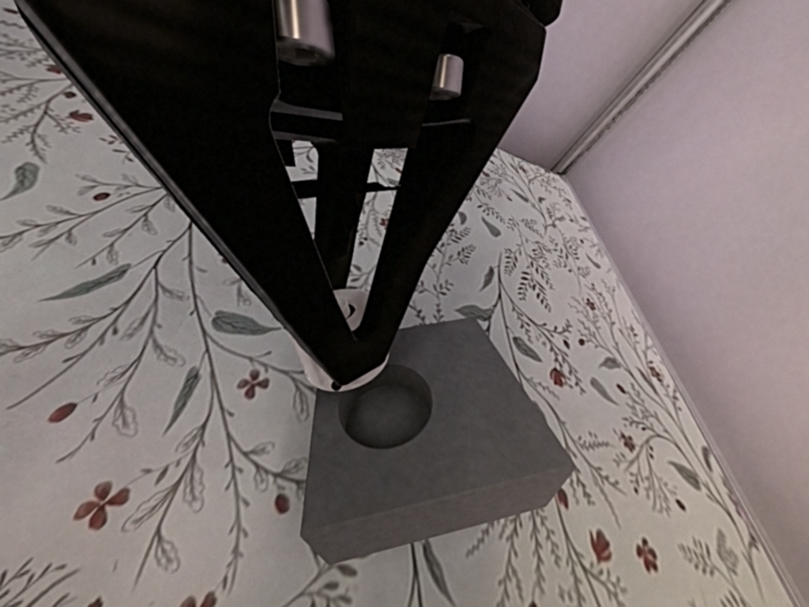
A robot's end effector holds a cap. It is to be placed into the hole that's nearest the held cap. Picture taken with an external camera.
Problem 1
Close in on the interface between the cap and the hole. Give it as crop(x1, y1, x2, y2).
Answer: crop(210, 270, 450, 510)
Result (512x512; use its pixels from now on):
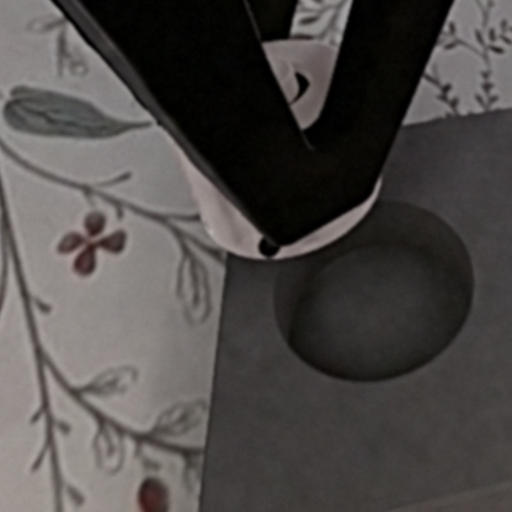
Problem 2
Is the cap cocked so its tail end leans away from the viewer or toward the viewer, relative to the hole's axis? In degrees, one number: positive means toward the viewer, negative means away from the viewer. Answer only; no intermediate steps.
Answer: -2
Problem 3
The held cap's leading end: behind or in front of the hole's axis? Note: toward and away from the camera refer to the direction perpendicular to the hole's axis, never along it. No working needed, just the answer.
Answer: Behind
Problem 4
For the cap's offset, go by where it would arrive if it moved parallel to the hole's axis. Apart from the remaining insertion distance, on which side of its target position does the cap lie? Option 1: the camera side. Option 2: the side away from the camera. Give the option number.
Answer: 2
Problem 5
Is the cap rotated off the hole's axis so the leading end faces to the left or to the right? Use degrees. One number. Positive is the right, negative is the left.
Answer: 2
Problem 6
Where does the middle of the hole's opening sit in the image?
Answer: (374, 277)
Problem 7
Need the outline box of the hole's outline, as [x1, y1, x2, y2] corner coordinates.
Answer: [273, 200, 474, 381]
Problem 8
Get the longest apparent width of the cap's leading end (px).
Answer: 186
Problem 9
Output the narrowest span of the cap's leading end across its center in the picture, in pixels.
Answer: 123
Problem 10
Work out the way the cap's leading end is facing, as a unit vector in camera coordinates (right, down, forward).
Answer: [0.10, 0.83, 0.55]
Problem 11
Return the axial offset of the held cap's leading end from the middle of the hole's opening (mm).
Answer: 6.1
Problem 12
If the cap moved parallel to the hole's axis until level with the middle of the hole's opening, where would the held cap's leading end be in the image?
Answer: (300, 209)
